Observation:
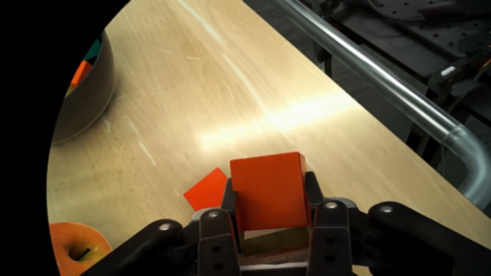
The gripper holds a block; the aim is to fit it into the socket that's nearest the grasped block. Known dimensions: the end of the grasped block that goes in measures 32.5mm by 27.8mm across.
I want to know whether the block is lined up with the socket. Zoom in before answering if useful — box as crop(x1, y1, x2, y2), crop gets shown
crop(180, 76, 380, 276)
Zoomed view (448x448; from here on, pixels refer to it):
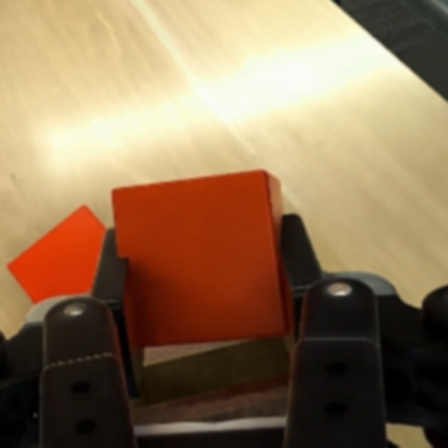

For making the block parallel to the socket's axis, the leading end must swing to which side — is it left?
no

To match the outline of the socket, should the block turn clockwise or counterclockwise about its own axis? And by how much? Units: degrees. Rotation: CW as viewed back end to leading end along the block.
counterclockwise, 7 degrees

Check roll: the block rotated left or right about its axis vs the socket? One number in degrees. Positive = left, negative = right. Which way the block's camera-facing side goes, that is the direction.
+7

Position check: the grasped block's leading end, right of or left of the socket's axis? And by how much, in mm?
right, 4.1 mm

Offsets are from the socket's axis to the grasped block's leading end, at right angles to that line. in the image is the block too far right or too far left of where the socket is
too far right

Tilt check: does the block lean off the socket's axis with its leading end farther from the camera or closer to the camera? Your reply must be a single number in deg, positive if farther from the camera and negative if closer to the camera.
-7

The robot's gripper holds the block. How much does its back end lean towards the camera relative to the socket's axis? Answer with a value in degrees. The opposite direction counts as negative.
-7

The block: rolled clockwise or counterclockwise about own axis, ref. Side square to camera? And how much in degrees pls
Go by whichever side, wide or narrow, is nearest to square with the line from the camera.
clockwise, 10 degrees

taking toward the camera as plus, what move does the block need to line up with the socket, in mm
-13.8 mm

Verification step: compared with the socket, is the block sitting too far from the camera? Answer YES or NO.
NO

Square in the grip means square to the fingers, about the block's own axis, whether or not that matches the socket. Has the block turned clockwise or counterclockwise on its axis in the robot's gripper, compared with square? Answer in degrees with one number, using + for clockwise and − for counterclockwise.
+10
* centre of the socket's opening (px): [207, 369]
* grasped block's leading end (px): [216, 335]
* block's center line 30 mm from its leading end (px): [200, 195]
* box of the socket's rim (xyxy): [119, 332, 291, 412]
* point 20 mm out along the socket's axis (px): [183, 285]
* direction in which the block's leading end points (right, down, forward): [0.11, 0.98, -0.14]
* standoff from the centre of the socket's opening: 10.3 mm
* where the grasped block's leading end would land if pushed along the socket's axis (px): [229, 382]
